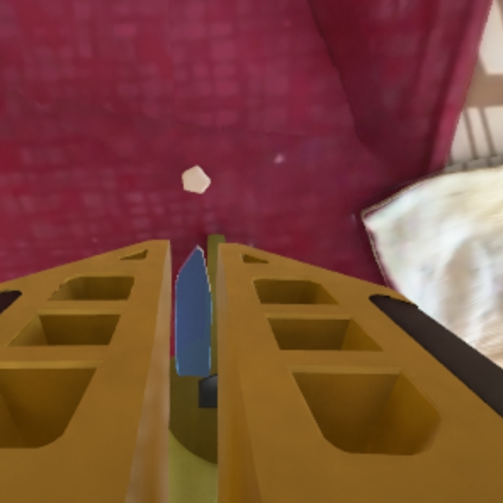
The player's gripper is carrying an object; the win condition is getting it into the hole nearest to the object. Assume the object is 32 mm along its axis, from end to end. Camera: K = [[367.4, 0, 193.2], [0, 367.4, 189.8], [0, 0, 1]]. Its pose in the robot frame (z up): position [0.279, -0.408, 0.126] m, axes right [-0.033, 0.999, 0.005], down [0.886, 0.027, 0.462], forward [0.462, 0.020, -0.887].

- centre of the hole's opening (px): [227, 389]
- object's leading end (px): [193, 373]
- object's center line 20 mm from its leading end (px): [194, 295]
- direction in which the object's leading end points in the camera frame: [-0.01, 0.98, 0.18]
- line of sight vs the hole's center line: 34 degrees
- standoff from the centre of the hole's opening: 5.5 mm
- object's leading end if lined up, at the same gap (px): [228, 375]
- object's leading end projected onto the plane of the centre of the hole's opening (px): [193, 387]
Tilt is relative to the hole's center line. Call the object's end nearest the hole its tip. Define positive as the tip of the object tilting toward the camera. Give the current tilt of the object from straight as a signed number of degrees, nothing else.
17
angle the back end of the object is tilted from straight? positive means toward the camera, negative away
-17°
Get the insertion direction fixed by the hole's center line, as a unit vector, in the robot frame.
[1.00, 0.03, 0.00]
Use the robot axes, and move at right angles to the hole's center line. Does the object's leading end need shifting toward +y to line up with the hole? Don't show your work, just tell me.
yes
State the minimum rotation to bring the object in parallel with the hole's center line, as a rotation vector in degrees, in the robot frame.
[-1, 17, 0]
